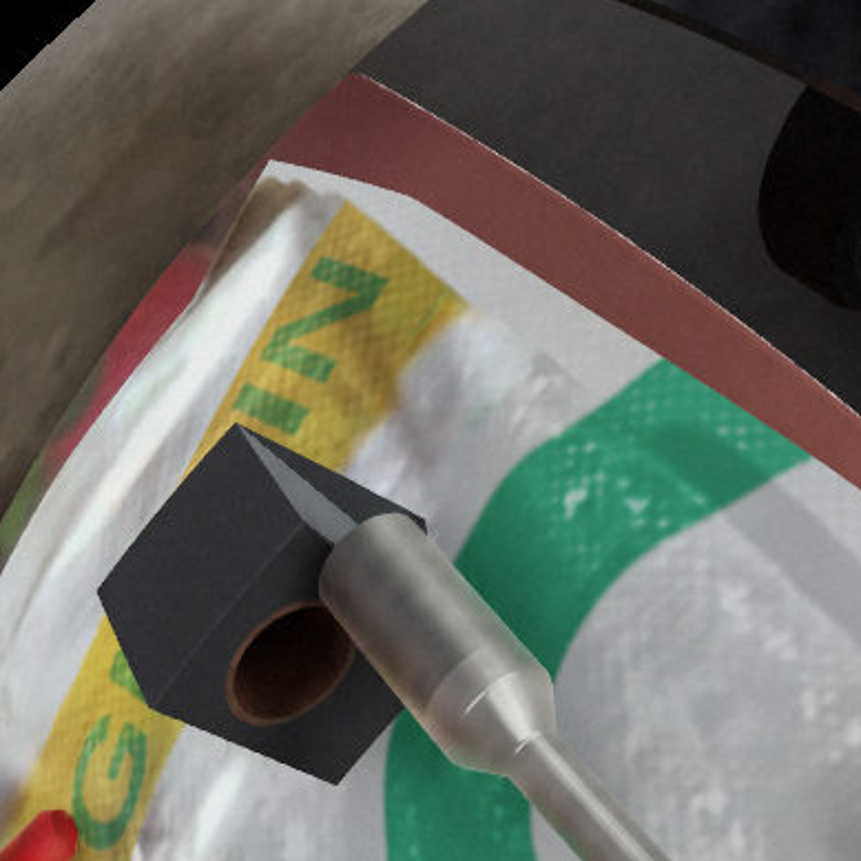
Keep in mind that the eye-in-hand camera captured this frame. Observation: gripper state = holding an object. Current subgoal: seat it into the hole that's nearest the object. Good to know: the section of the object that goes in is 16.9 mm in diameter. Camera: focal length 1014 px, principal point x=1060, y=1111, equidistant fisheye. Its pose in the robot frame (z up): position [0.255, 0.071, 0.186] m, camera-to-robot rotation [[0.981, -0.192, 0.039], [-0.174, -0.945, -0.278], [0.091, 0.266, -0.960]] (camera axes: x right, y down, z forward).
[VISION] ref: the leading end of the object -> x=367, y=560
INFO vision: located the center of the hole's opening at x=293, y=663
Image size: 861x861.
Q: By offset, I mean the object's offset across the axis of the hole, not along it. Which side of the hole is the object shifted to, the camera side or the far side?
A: The camera side, 10.1 mm.
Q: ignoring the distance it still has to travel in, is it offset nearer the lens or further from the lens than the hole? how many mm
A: nearer the lens, 10.1 mm
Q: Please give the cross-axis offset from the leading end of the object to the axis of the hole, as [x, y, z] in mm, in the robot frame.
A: [-16.2, -11.2, -3.3]
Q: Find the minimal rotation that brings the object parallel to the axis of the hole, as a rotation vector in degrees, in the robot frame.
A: [-5, -3, 0]
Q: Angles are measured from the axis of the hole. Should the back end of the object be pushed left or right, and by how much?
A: Left, 2°
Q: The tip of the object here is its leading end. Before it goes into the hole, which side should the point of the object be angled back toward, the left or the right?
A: It should be angled back toward the right.
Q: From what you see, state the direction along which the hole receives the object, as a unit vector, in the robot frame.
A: [-0.53, 0.82, -0.21]
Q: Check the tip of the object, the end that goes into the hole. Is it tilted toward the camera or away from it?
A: Toward the camera
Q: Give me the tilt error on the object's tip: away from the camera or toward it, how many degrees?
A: Toward the camera, 6°
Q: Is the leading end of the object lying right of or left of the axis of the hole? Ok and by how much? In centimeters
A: 1.72 cm right
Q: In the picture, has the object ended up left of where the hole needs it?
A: No
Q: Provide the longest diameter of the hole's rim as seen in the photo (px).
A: 137
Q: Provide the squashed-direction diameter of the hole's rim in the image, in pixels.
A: 88
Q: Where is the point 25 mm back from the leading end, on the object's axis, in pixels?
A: x=454, y=665
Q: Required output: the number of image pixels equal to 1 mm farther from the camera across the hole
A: 4.3
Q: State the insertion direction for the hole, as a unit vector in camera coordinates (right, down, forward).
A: [-0.68, -0.73, -0.05]
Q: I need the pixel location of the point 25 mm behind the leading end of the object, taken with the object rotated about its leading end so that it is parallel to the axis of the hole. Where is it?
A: x=444, y=659
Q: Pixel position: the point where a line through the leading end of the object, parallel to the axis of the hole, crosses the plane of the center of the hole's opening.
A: x=360, y=550
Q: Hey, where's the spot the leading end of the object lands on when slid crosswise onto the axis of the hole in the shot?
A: x=300, y=674
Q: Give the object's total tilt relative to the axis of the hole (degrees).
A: 6
